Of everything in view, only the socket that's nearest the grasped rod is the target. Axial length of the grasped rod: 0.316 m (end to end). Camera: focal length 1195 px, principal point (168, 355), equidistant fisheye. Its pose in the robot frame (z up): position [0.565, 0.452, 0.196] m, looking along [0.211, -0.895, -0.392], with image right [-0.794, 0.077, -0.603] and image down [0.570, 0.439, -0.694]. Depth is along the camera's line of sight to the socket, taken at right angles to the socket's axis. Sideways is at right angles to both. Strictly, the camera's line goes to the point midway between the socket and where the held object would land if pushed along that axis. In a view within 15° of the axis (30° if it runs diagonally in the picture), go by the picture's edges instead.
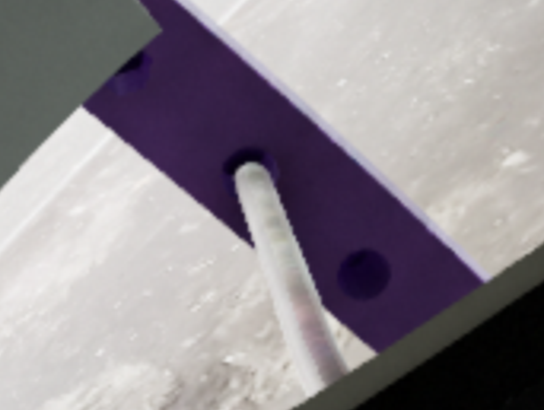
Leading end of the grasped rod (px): (250, 175)
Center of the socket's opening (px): (249, 175)
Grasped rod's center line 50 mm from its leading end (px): (291, 276)
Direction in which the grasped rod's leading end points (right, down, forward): [-0.09, -0.49, 0.86]
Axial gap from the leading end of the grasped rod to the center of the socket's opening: 1 mm
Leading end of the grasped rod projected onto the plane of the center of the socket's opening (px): (249, 174)
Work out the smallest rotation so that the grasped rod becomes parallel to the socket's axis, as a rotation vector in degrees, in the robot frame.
[3, 0, 2]
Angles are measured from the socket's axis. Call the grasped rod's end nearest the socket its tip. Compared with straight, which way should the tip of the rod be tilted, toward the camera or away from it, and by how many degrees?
Away from the camera, 4°
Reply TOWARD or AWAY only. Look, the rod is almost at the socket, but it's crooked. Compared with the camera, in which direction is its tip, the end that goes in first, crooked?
TOWARD
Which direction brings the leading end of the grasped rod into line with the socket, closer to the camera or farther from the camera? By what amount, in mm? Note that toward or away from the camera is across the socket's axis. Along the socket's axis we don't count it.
0 mm
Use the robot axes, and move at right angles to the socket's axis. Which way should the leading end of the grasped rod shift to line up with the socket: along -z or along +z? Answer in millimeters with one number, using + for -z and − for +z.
0
